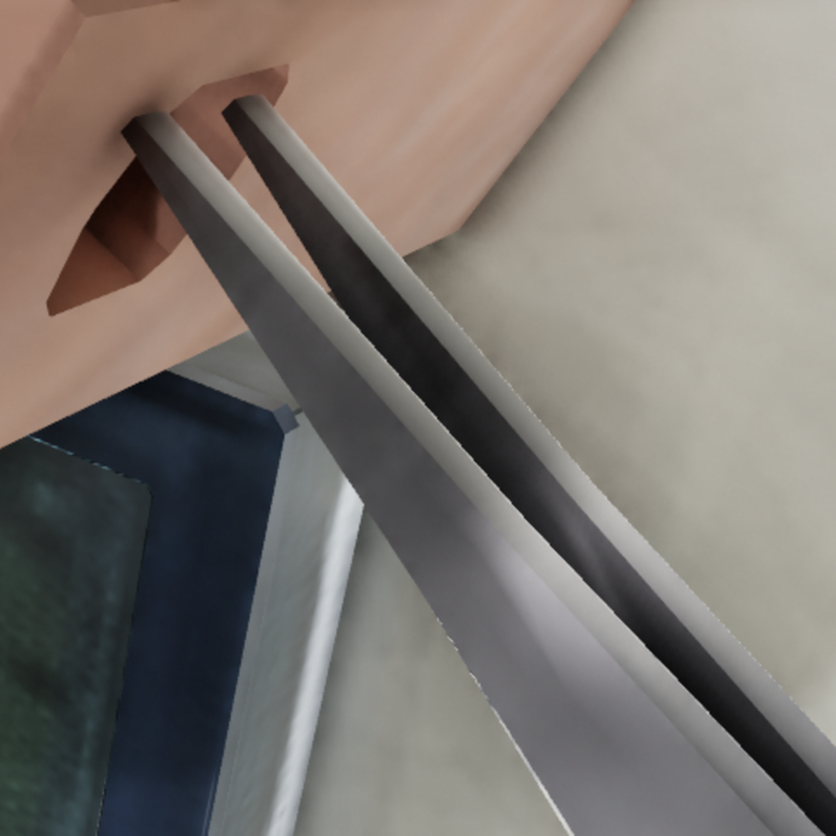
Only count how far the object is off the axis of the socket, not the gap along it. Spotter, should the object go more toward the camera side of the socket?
No
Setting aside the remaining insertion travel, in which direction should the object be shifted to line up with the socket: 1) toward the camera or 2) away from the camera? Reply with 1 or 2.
2
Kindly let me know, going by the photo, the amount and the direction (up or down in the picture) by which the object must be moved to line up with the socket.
Down, 2.6 mm
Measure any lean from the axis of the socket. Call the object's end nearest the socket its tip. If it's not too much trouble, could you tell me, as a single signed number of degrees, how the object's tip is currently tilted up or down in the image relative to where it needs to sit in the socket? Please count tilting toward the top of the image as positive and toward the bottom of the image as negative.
+10.0°
